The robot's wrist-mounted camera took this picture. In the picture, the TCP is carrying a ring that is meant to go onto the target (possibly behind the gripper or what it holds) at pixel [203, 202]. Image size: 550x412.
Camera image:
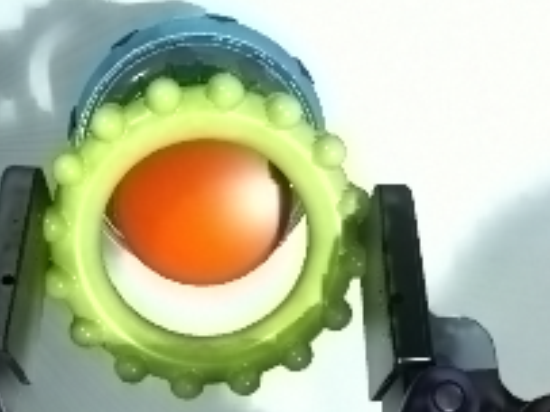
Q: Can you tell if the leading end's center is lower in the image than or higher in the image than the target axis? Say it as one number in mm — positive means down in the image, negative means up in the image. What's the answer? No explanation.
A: +5
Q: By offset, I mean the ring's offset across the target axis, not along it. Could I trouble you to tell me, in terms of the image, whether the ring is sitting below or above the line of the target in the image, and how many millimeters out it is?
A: Below, 5 mm
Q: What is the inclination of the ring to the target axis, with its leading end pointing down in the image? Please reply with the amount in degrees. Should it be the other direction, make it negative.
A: -2
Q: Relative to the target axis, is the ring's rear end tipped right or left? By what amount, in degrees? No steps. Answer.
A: 0°
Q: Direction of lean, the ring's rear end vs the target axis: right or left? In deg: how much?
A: 0°
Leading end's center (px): (204, 232)
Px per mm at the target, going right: 4.5
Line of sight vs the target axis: 10°
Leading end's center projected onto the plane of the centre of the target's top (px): (203, 224)
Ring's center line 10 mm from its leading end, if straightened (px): (204, 243)
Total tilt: 2°
